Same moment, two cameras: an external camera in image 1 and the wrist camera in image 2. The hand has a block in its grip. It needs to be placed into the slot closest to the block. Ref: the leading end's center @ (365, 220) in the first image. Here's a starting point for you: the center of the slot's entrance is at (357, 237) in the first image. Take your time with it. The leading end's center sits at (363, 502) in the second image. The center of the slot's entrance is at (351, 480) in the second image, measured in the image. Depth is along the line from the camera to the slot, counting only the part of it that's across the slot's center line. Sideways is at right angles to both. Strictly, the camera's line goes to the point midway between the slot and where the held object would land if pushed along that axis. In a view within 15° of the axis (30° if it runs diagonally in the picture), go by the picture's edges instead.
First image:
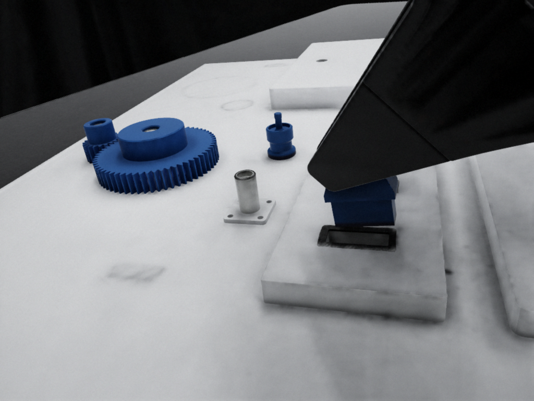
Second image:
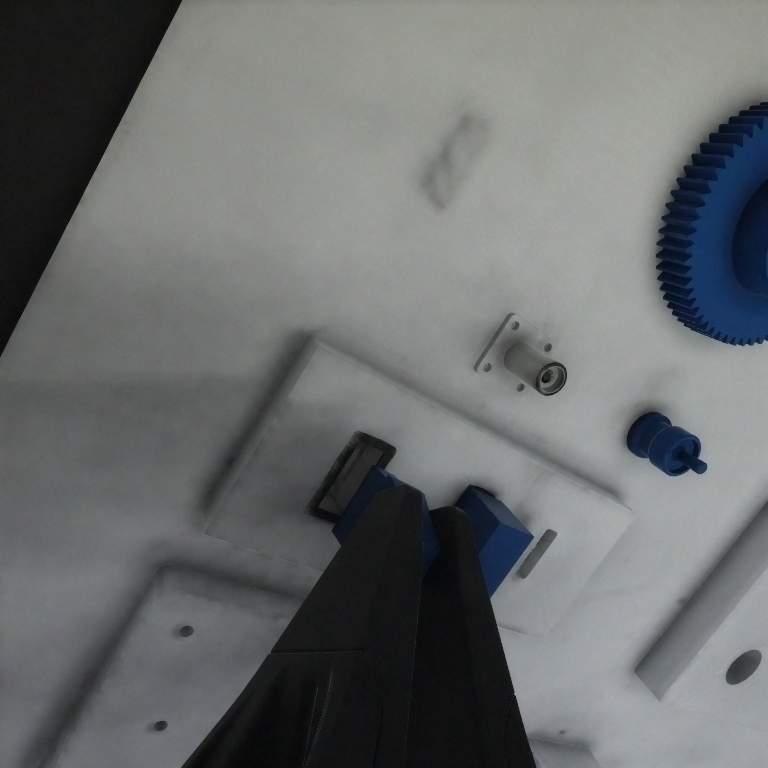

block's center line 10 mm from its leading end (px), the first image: (361, 192)
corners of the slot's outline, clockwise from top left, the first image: (328, 228), (389, 232), (388, 246), (324, 242)
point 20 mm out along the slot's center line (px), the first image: (356, 180)
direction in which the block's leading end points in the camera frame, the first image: [0.23, 0.87, 0.44]
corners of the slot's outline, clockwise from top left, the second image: (359, 441), (385, 452), (343, 518), (316, 508)
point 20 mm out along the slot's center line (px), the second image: (378, 530)
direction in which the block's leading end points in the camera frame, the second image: [-0.39, -0.27, 0.88]
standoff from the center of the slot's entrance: 4.1 mm
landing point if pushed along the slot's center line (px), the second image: (358, 493)
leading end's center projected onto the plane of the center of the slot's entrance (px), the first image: (365, 231)

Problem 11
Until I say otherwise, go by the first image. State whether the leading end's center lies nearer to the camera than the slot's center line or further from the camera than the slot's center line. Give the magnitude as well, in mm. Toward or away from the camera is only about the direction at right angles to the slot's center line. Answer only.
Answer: further, 3.2 mm

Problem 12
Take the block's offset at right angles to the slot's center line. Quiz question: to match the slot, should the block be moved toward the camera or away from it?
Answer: Toward it

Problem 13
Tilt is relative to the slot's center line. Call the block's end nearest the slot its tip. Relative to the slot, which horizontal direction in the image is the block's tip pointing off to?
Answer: Right

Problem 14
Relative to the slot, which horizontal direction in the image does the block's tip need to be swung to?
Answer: Left

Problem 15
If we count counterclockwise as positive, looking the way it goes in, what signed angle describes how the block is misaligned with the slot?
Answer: -3°

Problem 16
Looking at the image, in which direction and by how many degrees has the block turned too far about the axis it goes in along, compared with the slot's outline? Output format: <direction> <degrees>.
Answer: clockwise 3

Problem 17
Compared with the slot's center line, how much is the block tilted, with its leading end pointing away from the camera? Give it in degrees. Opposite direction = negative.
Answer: -1

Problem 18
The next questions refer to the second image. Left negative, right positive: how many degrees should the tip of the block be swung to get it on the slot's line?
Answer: 6°

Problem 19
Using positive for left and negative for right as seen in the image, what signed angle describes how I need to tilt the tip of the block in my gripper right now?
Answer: -6°
